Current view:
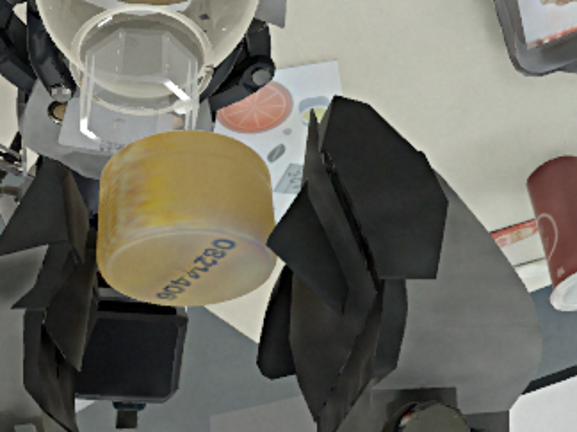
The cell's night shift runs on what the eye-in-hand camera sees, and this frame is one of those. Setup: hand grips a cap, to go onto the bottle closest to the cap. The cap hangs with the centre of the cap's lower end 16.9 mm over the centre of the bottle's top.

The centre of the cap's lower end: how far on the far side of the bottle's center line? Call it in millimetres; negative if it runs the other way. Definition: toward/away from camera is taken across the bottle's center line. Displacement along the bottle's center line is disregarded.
-2.0
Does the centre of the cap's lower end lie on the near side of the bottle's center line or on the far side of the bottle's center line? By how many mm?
2.0 mm to the near side
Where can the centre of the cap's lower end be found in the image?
(185, 183)
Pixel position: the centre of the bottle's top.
(137, 119)
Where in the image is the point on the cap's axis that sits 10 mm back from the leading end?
(186, 233)
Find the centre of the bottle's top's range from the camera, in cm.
11.8 cm
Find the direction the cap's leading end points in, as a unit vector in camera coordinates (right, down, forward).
[0.00, -0.79, 0.61]
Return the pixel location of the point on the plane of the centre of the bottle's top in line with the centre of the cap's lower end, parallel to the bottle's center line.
(184, 112)
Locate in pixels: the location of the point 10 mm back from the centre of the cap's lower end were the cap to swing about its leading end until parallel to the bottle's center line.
(186, 233)
